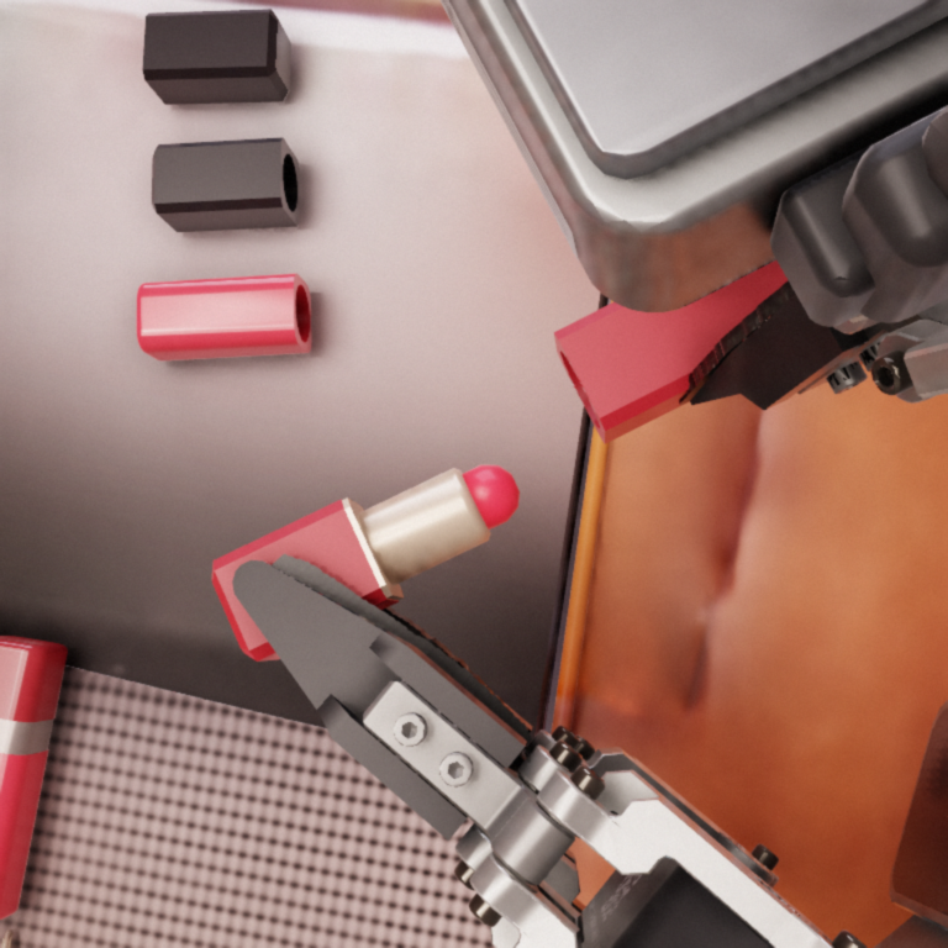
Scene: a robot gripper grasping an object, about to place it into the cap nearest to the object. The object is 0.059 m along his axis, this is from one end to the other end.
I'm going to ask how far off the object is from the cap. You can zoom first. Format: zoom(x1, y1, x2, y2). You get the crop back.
zoom(270, 140, 750, 620)
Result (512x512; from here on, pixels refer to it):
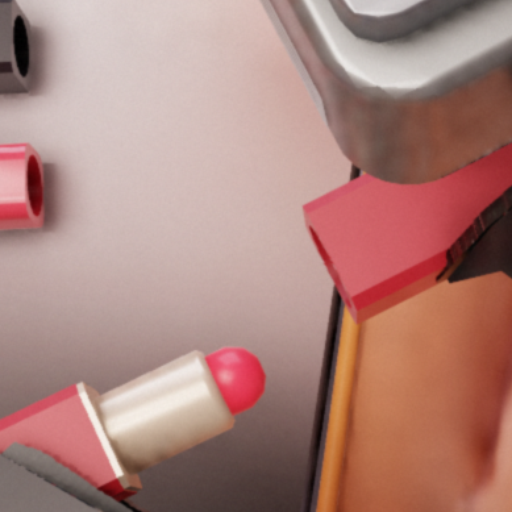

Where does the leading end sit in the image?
[261, 366]

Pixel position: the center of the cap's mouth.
[330, 267]

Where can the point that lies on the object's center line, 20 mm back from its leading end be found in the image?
[160, 414]

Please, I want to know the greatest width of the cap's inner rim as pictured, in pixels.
93

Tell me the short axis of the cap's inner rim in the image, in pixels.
7

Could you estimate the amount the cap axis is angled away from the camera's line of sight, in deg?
86

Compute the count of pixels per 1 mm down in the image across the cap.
5.6

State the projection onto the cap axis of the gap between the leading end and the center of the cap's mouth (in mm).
18.8

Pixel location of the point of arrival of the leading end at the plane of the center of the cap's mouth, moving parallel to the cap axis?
[355, 318]

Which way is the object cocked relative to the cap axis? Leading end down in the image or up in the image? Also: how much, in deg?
1 degree down

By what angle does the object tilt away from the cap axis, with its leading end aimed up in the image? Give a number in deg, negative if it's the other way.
-1

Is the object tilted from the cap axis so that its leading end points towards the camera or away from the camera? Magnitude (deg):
2 degrees away

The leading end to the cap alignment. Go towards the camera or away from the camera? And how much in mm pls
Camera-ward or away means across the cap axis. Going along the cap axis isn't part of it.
Hard to tell from this view: somewhere between 13.0 mm towards and 0.0 mm. I'd look again from closer, or from another side.
